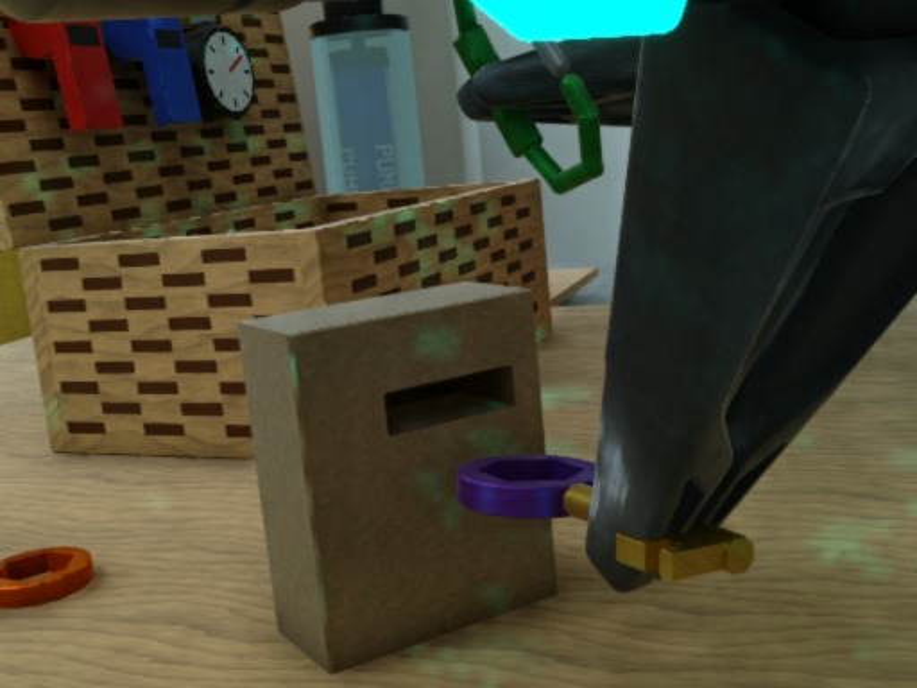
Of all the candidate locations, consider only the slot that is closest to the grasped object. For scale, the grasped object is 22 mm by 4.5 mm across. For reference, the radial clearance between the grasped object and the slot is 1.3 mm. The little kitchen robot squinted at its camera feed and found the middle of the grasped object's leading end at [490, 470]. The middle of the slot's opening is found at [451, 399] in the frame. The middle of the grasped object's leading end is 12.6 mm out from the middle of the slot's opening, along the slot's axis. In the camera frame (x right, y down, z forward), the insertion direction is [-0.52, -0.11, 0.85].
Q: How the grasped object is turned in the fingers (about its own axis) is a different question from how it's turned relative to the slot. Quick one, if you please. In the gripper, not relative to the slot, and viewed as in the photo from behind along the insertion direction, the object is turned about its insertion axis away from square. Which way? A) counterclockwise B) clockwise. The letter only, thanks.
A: B

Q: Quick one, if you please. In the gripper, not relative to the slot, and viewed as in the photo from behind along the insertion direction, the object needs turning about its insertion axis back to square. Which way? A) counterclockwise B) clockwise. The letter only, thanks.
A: A

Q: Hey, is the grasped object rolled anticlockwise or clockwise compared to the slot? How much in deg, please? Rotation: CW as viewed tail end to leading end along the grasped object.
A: 7° clockwise

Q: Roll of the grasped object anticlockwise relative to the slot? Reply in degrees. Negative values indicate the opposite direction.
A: -7

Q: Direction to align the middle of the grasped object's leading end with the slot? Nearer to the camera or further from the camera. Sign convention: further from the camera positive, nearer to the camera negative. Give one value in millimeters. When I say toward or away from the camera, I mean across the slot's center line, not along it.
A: -2.9

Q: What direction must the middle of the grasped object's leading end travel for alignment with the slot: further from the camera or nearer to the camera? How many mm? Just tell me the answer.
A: 2.9 mm nearer
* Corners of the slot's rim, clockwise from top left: [383, 393], [511, 364], [515, 405], [388, 436]
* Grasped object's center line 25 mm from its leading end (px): [590, 505]
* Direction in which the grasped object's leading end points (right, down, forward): [-0.53, -0.09, 0.85]
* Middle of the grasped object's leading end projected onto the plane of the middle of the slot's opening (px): [449, 455]
